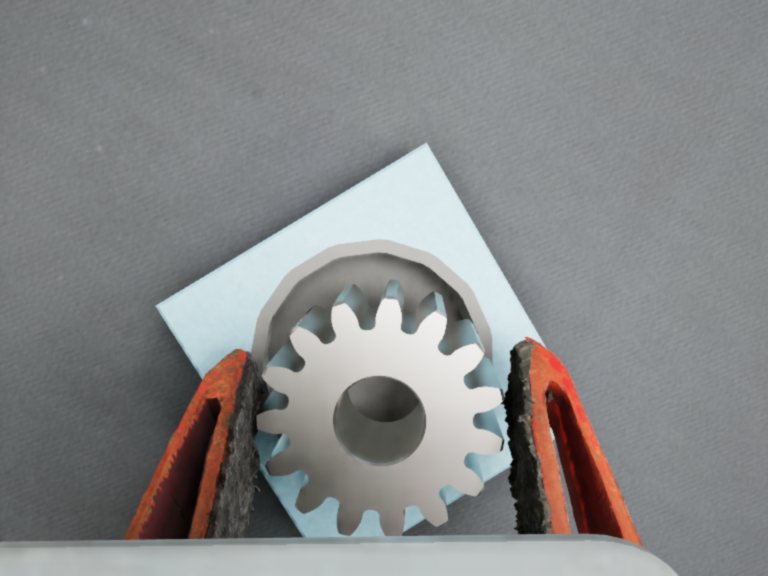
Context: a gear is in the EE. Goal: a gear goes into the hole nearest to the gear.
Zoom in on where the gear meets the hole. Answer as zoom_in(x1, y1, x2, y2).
zoom_in(140, 156, 560, 576)
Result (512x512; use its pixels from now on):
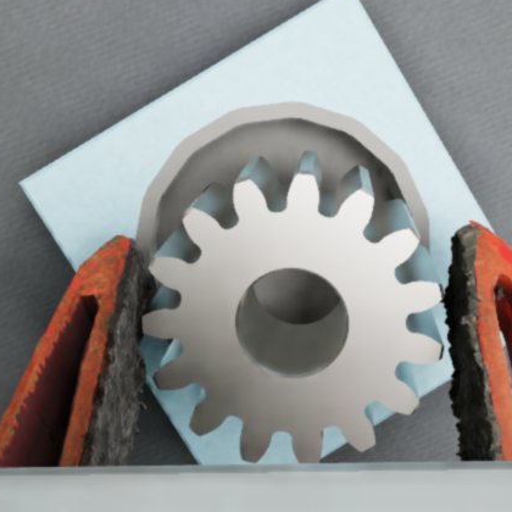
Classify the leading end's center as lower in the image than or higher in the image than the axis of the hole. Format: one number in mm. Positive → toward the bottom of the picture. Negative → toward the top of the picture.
3.6
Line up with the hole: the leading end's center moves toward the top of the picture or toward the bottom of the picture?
Up
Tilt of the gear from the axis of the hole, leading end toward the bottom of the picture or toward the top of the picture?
Up
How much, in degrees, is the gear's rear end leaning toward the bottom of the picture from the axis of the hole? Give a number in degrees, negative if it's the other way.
3
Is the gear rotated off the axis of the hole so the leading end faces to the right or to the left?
Right
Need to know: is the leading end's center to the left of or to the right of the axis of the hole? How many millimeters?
Right, 2.0 mm
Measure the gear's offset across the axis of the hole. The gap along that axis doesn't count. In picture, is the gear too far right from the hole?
Yes
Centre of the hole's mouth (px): (284, 250)
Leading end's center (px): (299, 279)
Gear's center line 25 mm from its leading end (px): (292, 323)
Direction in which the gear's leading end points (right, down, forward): [0.04, -0.12, 0.99]
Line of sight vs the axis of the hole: 10°
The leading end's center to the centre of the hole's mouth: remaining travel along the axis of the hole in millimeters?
Can't tell exactly when looking along the axis: probably 0 to 12 mm. A side view would settle it.
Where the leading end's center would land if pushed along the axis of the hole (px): (296, 271)
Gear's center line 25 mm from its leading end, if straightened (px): (312, 315)
